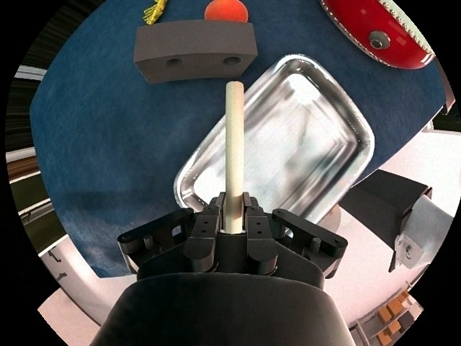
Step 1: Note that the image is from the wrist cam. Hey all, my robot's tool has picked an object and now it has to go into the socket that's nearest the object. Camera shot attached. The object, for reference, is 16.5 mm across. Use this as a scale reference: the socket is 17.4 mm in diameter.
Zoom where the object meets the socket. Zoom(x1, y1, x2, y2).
zoom(190, 50, 290, 150)
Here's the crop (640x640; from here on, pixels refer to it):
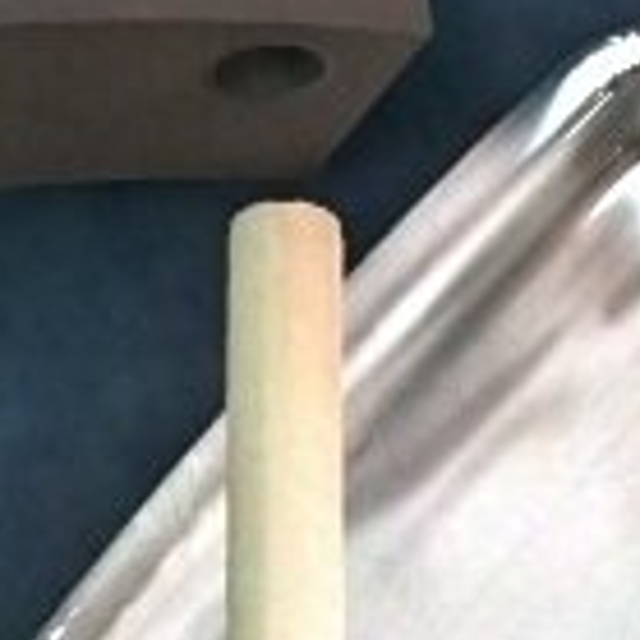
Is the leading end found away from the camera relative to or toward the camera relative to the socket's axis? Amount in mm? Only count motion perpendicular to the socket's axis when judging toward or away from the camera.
Away, 1.9 mm
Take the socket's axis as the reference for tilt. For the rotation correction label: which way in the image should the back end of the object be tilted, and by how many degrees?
Right, 5°
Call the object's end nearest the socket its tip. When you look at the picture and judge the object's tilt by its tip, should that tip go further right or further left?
The tip should go further left.
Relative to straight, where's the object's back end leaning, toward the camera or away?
It's leaning toward the camera.
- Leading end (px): (285, 212)
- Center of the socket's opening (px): (269, 71)
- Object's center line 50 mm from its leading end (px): (284, 537)
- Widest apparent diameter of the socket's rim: 115 px
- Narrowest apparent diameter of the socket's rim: 49 px
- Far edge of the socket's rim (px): (271, 94)
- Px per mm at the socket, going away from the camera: 2.8
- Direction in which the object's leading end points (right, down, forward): [0.01, -0.99, -0.16]
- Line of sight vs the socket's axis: 63°
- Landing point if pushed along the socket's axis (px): (271, 76)
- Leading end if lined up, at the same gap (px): (283, 208)
